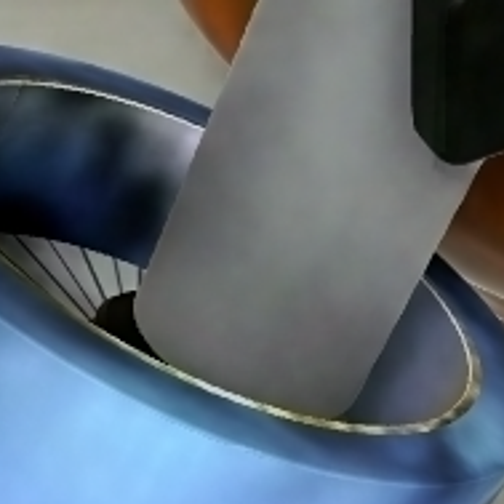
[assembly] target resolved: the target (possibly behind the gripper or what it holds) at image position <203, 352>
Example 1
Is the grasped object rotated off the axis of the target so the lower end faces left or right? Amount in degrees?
Right, 3°
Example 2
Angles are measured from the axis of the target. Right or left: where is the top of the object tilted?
left
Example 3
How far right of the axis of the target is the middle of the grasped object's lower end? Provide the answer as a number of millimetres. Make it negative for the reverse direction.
4.5
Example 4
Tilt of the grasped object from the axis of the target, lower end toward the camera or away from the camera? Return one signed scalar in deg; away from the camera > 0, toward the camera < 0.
4
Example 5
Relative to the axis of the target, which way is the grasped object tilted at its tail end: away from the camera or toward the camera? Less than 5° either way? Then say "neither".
neither
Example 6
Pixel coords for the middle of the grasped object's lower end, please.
(247, 344)
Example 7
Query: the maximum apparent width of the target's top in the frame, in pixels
226 px
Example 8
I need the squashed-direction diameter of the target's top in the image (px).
97 px
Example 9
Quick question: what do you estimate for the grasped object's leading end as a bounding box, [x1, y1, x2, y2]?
[133, 273, 357, 420]
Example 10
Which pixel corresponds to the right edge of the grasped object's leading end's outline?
(356, 396)
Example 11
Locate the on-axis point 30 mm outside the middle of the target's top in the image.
(308, 153)
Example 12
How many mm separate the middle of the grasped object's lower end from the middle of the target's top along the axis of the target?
3.9 mm
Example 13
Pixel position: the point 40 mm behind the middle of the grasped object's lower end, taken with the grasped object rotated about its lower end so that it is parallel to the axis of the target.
(396, 67)
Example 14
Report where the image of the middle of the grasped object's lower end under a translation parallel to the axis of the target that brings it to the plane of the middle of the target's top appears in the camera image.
(234, 367)
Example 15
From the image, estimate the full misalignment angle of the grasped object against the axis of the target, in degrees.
4°
